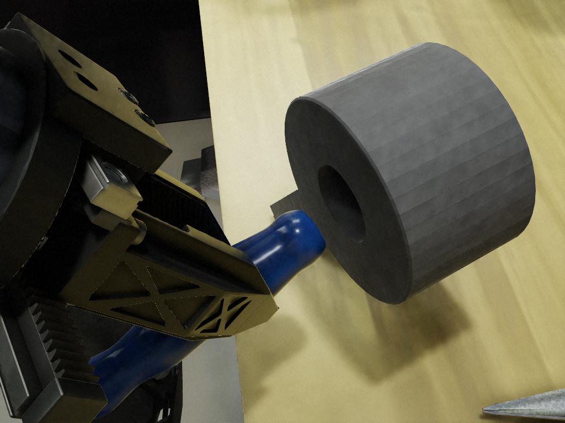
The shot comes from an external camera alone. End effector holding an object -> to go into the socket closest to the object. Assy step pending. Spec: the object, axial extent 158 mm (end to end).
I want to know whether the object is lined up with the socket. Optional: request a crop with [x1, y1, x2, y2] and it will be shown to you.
[70, 70, 390, 390]
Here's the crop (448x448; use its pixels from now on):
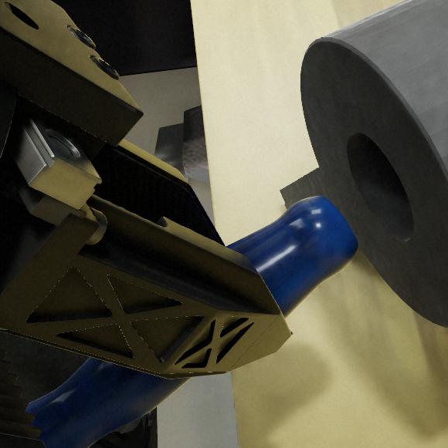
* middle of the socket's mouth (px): [379, 187]
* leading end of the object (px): [341, 219]
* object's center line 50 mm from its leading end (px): [161, 352]
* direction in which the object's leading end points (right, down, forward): [0.80, -0.58, 0.13]
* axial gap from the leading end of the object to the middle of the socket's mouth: 11 mm
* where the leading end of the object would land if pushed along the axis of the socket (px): [380, 199]
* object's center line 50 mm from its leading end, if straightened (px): [142, 321]
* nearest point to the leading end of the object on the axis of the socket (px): [339, 207]
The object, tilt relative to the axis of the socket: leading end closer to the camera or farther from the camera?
closer
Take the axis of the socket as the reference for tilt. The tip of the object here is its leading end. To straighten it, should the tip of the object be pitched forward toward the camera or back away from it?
The tip should be pitched back away from the camera.
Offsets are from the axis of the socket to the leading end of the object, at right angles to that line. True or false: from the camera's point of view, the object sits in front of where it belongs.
False
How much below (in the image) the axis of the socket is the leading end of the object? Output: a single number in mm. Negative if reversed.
+3
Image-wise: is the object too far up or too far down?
Too far down
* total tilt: 12°
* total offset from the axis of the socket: 4 mm
